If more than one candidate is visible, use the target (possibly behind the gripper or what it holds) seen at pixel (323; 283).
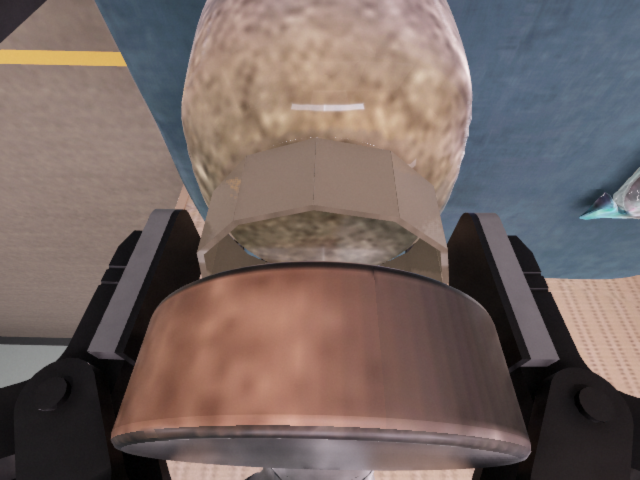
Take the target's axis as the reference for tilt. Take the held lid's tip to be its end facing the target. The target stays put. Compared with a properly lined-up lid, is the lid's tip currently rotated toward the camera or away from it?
The tip is rotated 3.2° away from the camera.
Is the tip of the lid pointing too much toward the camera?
No
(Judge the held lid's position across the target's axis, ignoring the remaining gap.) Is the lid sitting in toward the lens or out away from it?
in
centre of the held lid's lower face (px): (321, 343)
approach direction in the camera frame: [0.03, -0.83, 0.55]
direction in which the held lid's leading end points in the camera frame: [0.02, -0.80, 0.60]
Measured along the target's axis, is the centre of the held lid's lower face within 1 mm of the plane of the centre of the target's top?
no
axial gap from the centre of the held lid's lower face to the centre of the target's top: 15 mm
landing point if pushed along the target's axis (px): (323, 278)
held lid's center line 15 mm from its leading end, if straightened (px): (319, 426)
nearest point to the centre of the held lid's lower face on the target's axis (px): (321, 347)
